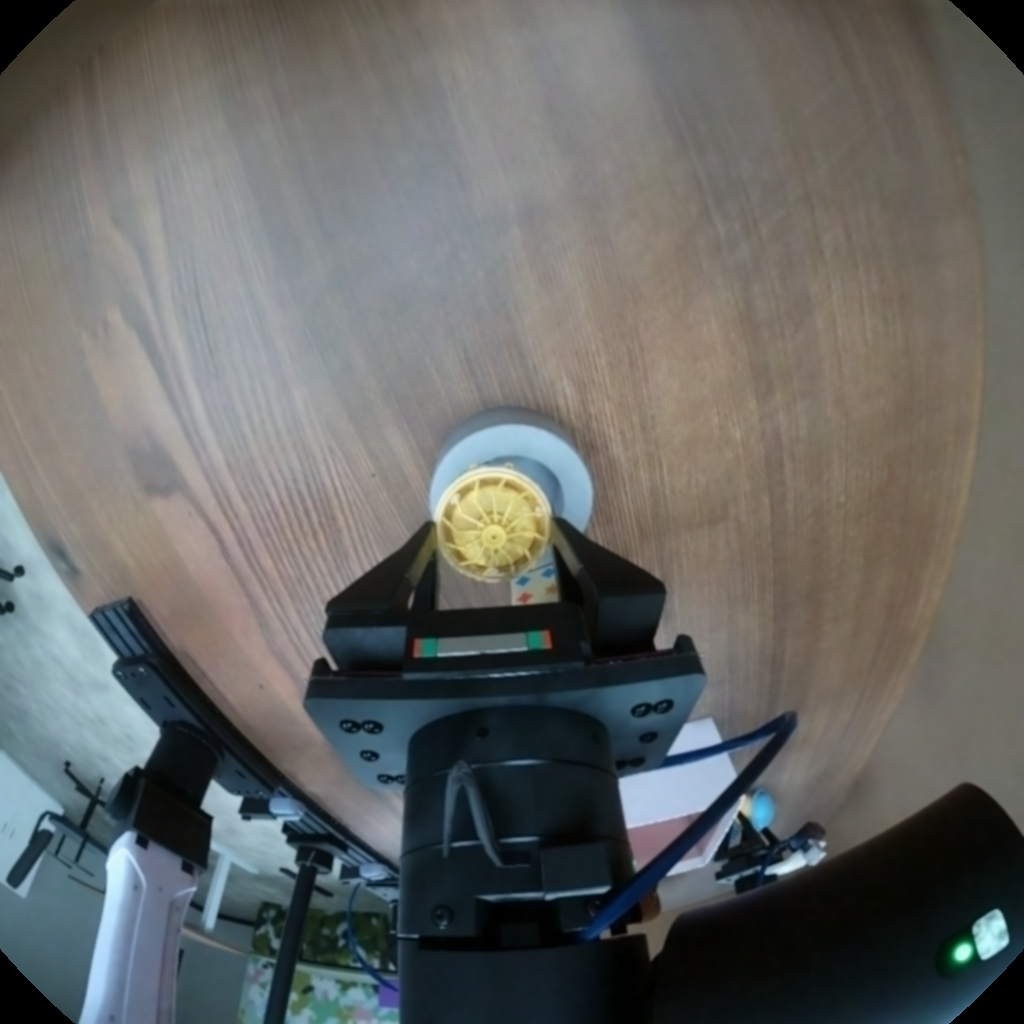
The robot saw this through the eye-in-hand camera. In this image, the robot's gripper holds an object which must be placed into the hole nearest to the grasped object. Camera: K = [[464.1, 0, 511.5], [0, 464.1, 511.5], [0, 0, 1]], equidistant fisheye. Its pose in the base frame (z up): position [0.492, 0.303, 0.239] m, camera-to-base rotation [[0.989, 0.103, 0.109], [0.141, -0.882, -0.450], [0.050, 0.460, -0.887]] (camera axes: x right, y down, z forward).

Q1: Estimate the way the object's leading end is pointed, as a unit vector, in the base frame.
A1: [0.03, -0.21, -0.98]
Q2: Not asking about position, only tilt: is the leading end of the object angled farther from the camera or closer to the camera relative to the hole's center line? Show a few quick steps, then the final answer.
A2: Leading end at x=493, y=512
30 mm back along its center line: x=493, y=532
If it were straight, that would be at x=494, y=546
The difference has a component of 13.2 px closer to the camera
At about 2.09 px/mm, that's 13.2 / 2.09 = 6.3 mm
Its tail end leans asin(6.3 / 30) = 12° that way, so its leading end points farther from the camera
=> Farther
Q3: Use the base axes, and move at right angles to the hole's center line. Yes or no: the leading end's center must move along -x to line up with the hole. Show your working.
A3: Move right ≈ 9.2 mm, along [0.98, 0.19, 0.00]
Move farther from the camera ≈ 1.2 mm, along [0.19, -0.98, 0.00]
x: 9.2 × 0.98 + 1.2 × 0.19 = 9.2 mm
=> No
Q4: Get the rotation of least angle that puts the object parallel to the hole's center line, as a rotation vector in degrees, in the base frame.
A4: [12, 2, 0]
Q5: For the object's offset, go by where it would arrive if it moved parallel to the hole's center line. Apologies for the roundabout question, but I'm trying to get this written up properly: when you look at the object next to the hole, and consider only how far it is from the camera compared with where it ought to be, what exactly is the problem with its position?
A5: It's too close to the camera
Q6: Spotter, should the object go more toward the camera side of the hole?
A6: No
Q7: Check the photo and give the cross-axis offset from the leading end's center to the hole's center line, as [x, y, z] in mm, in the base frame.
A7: [9.2, 0.7, 0.0]
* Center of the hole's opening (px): x=512, y=505
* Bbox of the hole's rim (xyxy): [458, 455, 564, 550]
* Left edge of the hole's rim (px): x=458, y=508
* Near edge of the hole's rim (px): x=509, y=455
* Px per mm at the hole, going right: 2.0
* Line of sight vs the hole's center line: 27°
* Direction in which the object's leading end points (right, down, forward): [-0.05, -0.26, 0.96]
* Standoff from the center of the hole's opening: 9.0 mm
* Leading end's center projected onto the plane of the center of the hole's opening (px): x=493, y=504
